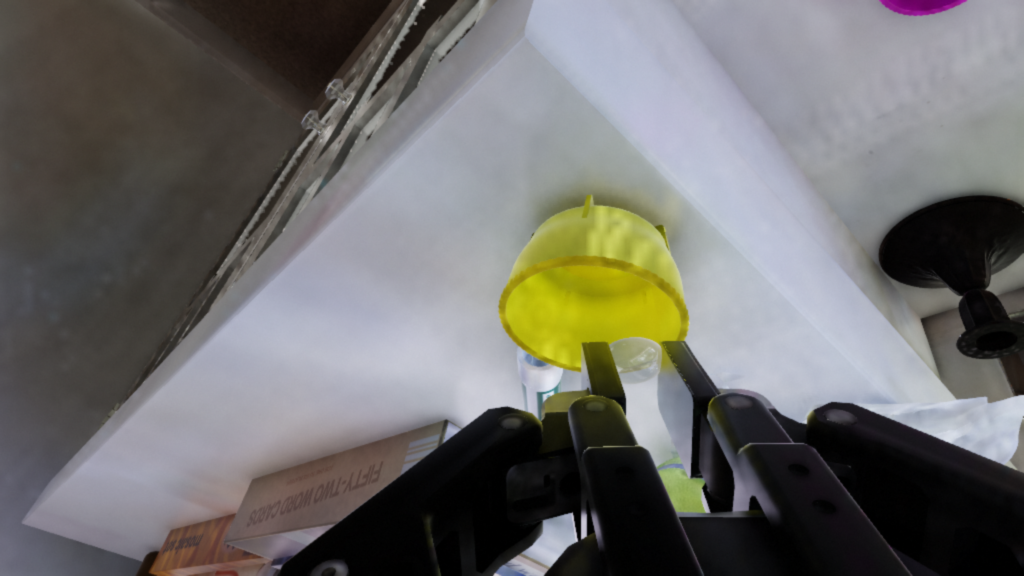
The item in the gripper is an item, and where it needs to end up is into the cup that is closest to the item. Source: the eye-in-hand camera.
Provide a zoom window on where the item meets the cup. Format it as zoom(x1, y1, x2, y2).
zoom(400, 160, 810, 570)
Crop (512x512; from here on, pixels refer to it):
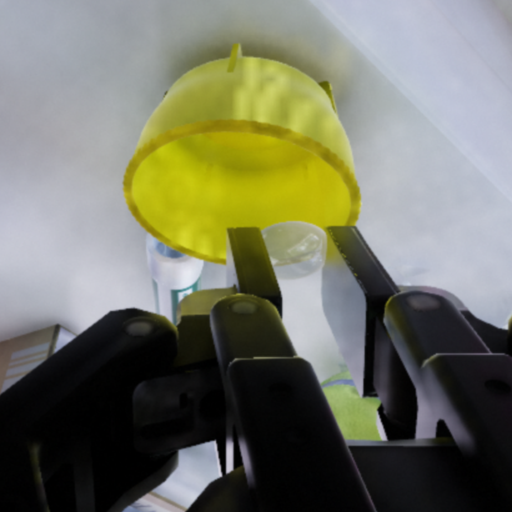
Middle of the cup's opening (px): (238, 205)
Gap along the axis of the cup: 11.0 mm
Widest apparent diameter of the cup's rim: 220 px
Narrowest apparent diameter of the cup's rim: 129 px

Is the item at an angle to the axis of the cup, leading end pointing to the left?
Yes

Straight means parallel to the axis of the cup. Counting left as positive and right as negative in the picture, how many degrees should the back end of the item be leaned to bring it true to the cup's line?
10°
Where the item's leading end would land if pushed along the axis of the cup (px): (290, 203)

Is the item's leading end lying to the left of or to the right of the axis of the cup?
Right

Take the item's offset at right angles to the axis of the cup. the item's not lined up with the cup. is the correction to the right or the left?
to the left

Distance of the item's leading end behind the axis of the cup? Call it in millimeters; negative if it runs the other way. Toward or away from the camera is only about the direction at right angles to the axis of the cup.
-2.6
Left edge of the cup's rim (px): (132, 196)
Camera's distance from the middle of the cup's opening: 18.3 cm
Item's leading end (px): (288, 241)
